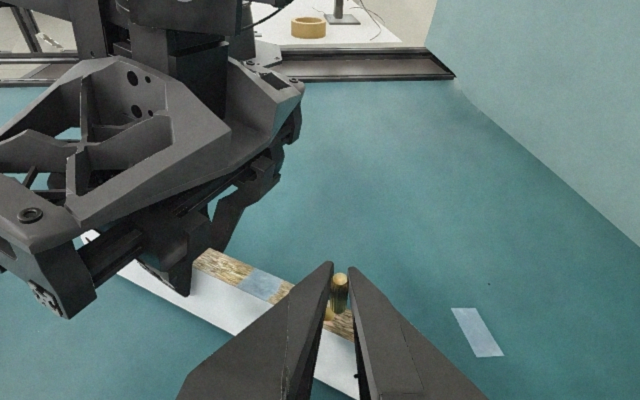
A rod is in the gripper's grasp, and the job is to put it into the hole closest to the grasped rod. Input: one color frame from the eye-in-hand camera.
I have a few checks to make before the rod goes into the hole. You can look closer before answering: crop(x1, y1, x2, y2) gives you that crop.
crop(290, 240, 390, 340)
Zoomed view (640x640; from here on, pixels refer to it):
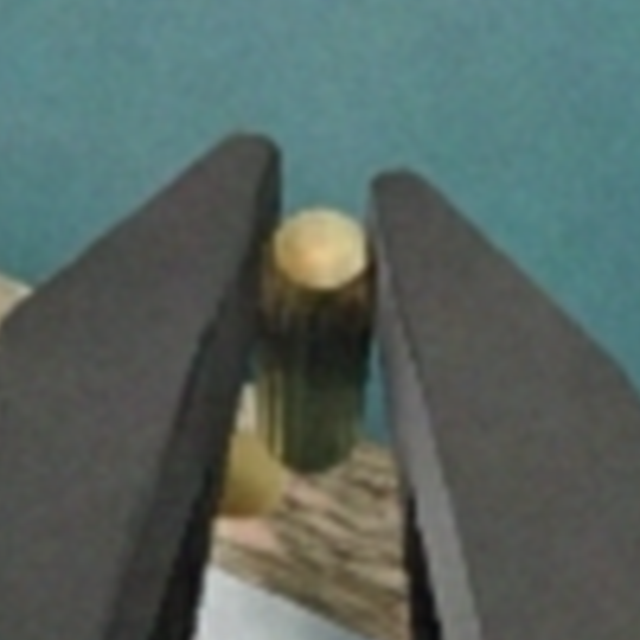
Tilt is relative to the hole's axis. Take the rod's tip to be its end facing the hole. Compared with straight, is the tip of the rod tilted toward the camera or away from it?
The tip is tilted 6° away from the camera.
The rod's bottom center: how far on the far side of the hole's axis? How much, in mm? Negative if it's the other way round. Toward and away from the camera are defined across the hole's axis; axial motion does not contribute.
-2.2
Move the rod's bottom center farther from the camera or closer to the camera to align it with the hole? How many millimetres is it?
farther, 2.2 mm
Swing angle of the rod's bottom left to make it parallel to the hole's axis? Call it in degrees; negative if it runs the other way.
1
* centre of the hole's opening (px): [234, 474]
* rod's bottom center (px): [308, 438]
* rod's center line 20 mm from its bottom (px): [318, 286]
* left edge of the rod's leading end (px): [259, 434]
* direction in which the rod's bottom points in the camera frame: [0.00, 0.73, 0.69]
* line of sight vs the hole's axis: 34°
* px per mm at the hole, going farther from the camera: 11.4
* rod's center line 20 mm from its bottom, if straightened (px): [326, 261]
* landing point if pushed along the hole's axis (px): [301, 507]
